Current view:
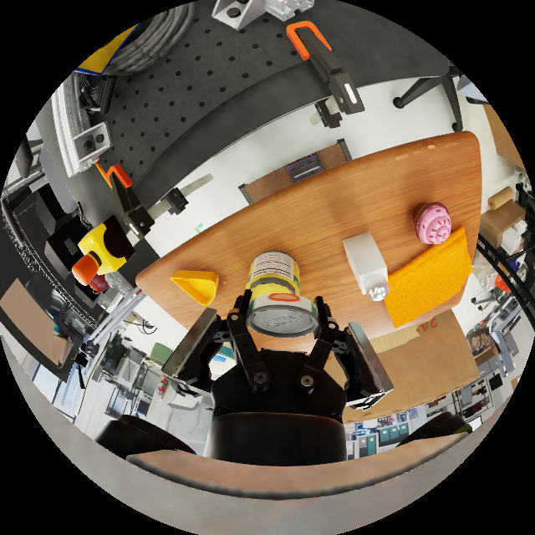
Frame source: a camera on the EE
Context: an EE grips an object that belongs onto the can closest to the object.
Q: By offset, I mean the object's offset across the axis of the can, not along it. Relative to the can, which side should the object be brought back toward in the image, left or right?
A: Left
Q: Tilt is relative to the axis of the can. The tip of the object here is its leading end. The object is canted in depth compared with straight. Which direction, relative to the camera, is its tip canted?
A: Toward the camera
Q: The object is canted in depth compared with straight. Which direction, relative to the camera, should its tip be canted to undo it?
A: Away from the camera
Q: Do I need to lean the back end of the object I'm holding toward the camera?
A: Yes.
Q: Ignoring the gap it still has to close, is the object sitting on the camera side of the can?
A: Yes
